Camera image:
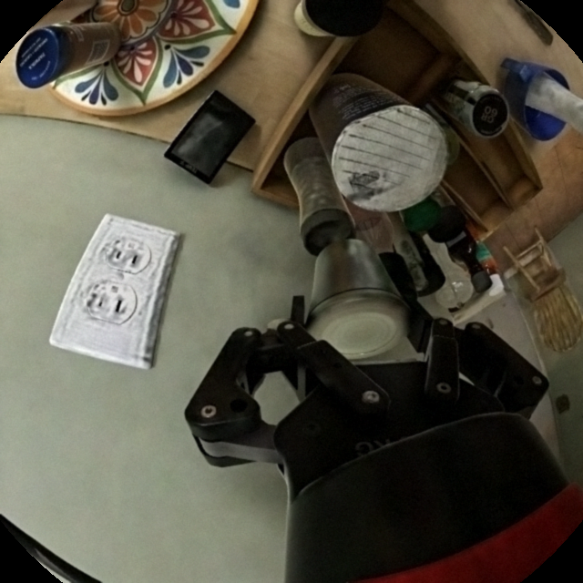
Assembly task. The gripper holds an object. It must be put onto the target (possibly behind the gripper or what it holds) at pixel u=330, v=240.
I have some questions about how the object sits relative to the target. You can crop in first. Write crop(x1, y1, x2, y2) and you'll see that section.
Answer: crop(240, 170, 440, 370)
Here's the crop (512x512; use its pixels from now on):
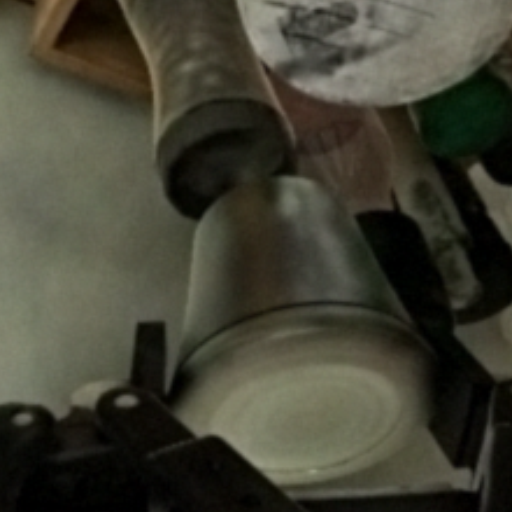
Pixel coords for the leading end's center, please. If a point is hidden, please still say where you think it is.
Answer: (275, 243)
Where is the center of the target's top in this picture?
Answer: (231, 179)
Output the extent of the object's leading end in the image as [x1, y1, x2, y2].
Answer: [193, 175, 356, 300]
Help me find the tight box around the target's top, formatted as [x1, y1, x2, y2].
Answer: [163, 127, 297, 224]
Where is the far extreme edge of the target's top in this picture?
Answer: (242, 223)
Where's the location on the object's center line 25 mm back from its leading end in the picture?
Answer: (287, 307)
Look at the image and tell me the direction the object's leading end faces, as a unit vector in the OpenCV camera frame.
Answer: [0.03, -0.74, 0.68]
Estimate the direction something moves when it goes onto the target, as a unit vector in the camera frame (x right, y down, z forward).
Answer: [-0.06, -0.83, 0.56]
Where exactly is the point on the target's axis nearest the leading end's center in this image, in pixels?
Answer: (246, 249)
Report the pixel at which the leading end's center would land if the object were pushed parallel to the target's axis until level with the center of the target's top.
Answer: (258, 173)
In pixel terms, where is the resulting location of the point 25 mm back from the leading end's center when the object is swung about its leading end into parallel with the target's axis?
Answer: (292, 315)
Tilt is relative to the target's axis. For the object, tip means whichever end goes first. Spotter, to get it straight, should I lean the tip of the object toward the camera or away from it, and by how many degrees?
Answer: Toward the camera, 10°
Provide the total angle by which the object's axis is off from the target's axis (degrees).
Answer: 10
